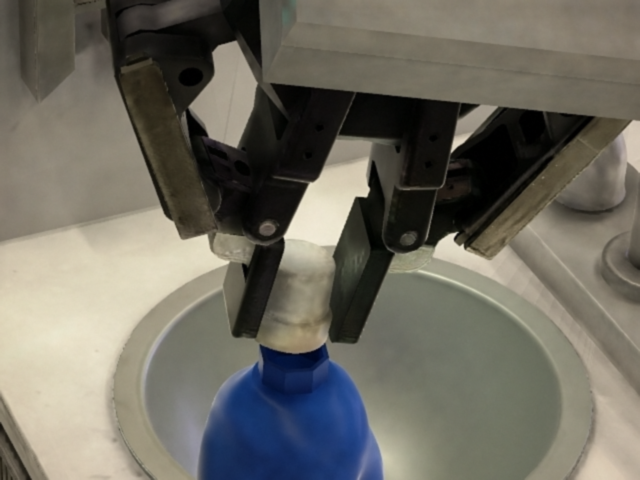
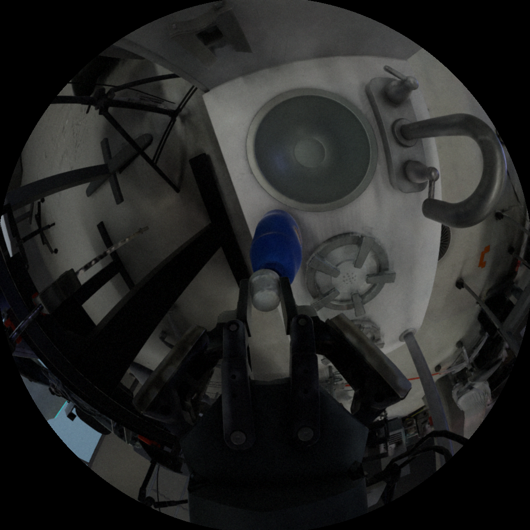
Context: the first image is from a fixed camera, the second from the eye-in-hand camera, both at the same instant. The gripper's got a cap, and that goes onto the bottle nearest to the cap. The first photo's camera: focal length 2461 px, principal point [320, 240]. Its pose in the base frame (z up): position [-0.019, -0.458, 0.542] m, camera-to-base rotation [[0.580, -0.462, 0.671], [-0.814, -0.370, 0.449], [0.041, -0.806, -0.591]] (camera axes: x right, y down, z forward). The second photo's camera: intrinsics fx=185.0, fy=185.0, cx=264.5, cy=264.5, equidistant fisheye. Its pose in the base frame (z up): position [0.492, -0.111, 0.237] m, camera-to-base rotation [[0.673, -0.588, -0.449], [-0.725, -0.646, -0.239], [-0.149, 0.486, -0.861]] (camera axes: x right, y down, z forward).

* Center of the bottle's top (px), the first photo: [293, 350]
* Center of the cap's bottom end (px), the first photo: [283, 327]
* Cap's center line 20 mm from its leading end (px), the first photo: [299, 268]
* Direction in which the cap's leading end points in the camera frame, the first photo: [-0.23, 0.81, 0.53]
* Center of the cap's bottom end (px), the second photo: [264, 282]
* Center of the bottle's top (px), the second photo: [270, 277]
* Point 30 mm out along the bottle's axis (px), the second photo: [264, 301]
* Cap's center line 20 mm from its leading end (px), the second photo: [266, 298]
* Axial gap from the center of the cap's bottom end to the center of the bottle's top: 8.1 mm
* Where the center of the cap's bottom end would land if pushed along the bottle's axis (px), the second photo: [266, 276]
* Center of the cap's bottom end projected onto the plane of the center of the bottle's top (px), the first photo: [282, 350]
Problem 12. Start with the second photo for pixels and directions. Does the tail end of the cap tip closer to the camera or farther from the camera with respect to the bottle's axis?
Closer
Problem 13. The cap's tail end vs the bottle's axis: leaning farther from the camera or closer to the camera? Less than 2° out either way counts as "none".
Closer
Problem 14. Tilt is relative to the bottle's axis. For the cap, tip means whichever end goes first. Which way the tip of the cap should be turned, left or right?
It should be turned to the right.
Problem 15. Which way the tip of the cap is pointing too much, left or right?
It points too much to the left.
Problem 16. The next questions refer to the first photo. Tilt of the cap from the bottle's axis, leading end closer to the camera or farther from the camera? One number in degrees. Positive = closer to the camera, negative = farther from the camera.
3.1
